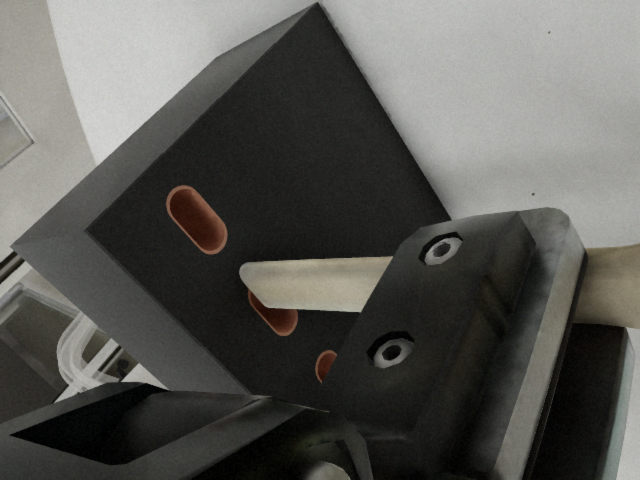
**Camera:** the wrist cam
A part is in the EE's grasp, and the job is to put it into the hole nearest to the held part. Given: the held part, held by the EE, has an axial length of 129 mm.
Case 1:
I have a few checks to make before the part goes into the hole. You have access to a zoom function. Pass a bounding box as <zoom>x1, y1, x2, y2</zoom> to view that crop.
<zoom>120, 140, 380, 400</zoom>
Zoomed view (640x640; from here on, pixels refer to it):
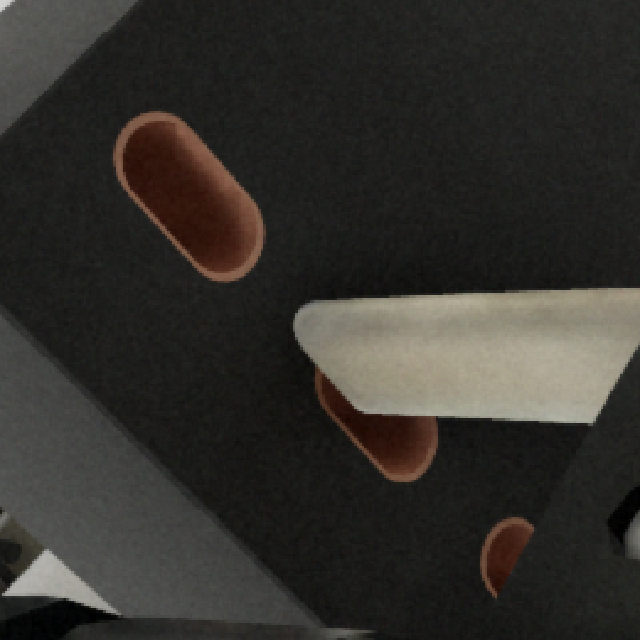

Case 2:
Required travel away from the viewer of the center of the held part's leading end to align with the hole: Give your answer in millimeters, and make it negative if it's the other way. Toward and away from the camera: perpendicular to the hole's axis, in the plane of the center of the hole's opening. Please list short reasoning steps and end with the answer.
Leading end at x=336, y=357, hole at x=378, y=408
Gap along the axis ≈ 0.2 mm
Pushed straight in, it lands at x=335, y=357
Its miss has a component of 44.4 px toward the viewer
Scale that way ≈ 8.53 px/mm
Offset = 44.4 / 8.53 = 5.2 mm
Final answer: 5.2

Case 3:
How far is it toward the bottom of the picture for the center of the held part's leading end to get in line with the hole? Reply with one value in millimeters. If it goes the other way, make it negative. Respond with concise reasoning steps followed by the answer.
Leading end at x=336, y=357, hole at x=378, y=408
Gap along the axis ≈ 0.2 mm
Pushed straight in, it lands at x=335, y=357
Its miss has a component of 50.3 px toward the top of the picture
Scale that way ≈ 10.71 px/mm
Offset = 50.3 / 10.71 = 4.7 mm
Final answer: 4.7
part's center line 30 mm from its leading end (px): x=567, y=360
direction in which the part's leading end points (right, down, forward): [-0.67, 0.05, 0.74]
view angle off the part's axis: 36°
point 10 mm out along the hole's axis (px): x=447, y=410
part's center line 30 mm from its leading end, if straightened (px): x=568, y=354
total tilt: 1°
